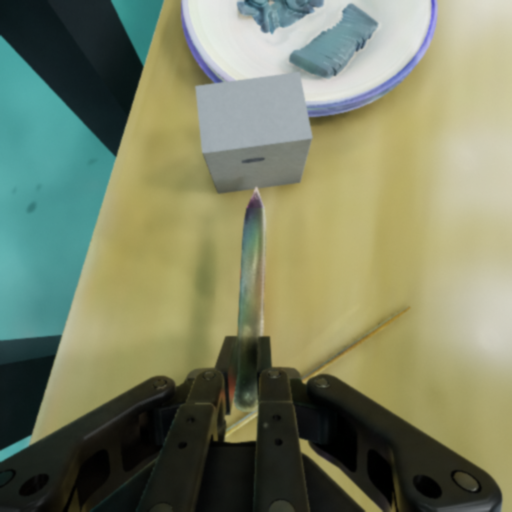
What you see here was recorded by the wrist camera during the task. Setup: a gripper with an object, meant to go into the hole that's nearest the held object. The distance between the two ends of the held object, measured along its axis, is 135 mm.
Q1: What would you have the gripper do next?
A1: Swing the object's tail end 10.0° to the right, pivoting on its leading end. Shift the object 4 mm nearer to the camera. Then slide it straight in.

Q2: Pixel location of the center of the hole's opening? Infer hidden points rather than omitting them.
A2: [253, 160]

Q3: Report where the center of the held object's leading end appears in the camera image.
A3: [256, 186]

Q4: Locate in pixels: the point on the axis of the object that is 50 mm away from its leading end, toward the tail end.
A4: [252, 261]

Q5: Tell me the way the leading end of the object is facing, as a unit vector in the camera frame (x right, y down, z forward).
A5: [0.04, -0.97, 0.22]

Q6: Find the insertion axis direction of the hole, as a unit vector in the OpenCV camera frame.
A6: [-0.13, -0.97, 0.21]

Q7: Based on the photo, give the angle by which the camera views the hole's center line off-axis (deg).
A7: 59.2°

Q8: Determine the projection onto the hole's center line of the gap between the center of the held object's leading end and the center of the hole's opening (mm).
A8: 17 mm

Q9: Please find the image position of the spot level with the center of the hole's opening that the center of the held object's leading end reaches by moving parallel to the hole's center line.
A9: [253, 163]
